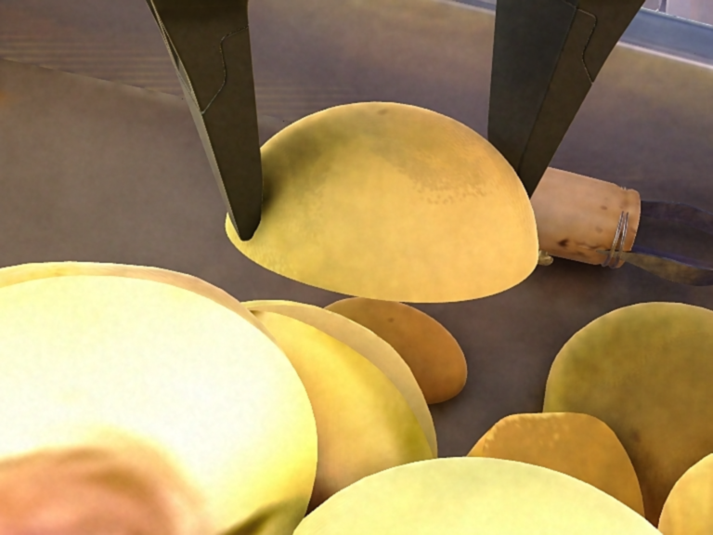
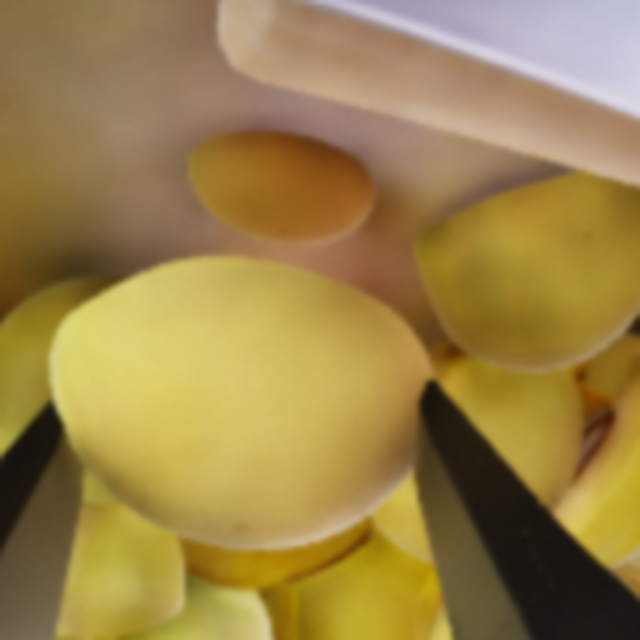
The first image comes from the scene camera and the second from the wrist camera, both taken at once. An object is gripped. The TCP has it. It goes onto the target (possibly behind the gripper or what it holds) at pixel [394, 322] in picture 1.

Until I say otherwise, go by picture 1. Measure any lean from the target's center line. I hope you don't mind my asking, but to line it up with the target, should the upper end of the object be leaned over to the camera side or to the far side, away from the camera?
Camera side
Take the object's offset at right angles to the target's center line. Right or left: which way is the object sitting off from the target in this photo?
left
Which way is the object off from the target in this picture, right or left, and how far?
Left, 8.2 mm
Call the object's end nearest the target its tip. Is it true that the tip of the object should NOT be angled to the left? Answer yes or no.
no
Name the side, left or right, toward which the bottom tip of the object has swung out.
right
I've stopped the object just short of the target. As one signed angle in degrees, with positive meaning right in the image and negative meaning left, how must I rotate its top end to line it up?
8°
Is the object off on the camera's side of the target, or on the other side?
the camera's side
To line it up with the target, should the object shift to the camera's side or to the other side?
the other side
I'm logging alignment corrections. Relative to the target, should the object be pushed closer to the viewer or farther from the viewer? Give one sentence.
It should be pushed farther from the viewer.
